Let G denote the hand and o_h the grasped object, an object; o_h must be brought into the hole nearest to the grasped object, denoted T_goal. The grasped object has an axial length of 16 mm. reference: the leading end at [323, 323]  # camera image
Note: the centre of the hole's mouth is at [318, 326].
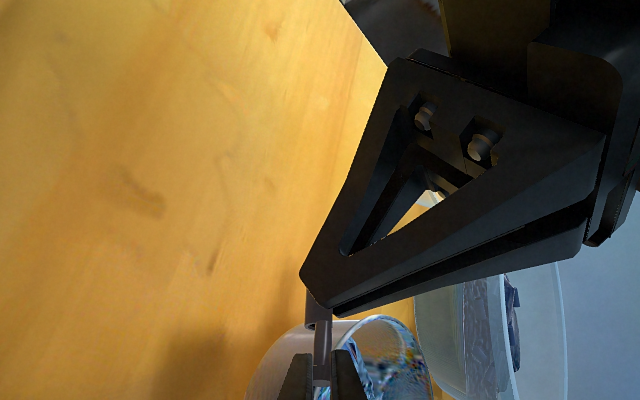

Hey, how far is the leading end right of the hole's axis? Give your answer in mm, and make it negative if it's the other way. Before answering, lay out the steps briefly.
Leading end at [323, 323], hole at [318, 326]
Gap along the axis ≈ 0.9 mm
Pushed straight in, it lands at [323, 320]
Its miss has a component of 5.0 px right
Scale that way ≈ 3.38 px/mm
Offset = 5.0 / 3.38 = 1.5 mm
So: 1.5
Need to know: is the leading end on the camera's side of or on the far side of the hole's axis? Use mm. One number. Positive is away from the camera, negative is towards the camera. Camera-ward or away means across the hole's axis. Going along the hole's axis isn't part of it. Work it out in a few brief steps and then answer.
Leading end at [323, 323], hole at [318, 326]
Gap along the axis ≈ 0.9 mm
Pushed straight in, it lands at [323, 320]
Its miss has a component of 6.9 px towards the camera
Scale that way ≈ 1.13 px/mm
Offset = 6.9 / 1.13 = 6.1 mm
So: -6.1
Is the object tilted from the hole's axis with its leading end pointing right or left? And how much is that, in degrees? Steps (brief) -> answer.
Leading end at [323, 323]
10 mm back along its center line: [322, 359]
If it were straight, that would be at [322, 360]
The difference has a component of 0.1 px left
At about 3.7 px/mm, that's 0.1 / 3.7 = 0.0 mm
Its rear end leans asin(0.0 / 10) = 0° that way
So: 0°
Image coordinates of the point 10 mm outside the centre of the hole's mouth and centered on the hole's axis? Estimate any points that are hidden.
[316, 362]
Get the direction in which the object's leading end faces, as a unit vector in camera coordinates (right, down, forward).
[0.05, -0.74, 0.67]
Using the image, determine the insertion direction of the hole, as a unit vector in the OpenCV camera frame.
[0.05, -0.79, 0.61]
